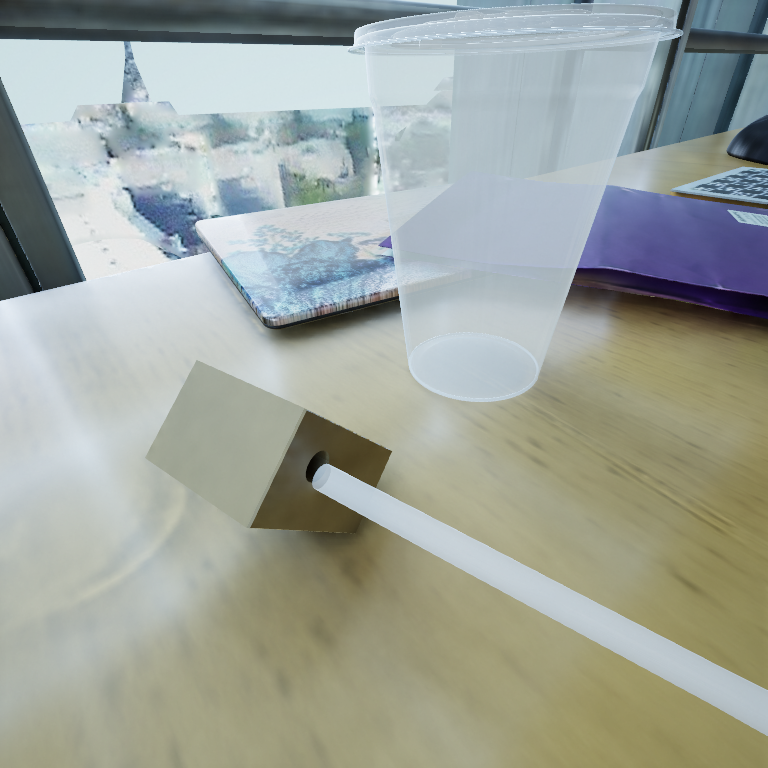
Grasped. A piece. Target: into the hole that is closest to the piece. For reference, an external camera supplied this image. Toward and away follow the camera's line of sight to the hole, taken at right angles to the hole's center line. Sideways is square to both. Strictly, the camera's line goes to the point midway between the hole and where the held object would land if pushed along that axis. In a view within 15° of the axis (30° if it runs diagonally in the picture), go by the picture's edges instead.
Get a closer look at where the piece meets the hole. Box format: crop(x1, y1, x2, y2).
crop(290, 410, 440, 560)
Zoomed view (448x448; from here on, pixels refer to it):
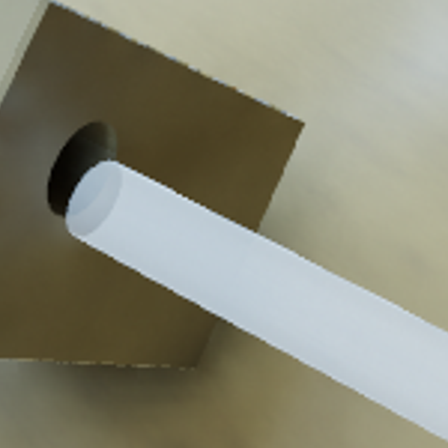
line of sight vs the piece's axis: 59°

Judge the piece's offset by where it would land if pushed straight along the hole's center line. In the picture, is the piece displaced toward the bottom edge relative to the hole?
Yes

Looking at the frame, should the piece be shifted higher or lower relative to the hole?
Higher
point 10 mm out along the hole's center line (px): (183, 221)
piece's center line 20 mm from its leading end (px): (303, 309)

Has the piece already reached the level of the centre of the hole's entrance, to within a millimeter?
yes
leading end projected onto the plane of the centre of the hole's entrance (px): (89, 196)
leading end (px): (94, 198)
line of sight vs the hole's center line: 57°
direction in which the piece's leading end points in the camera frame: [-0.82, -0.30, 0.49]
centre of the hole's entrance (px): (83, 169)

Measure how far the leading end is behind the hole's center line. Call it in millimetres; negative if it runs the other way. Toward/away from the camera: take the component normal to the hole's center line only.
2.8

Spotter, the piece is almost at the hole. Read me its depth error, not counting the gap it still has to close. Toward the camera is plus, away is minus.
-2.8 mm

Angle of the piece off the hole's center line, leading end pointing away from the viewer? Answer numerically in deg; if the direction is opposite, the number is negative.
0
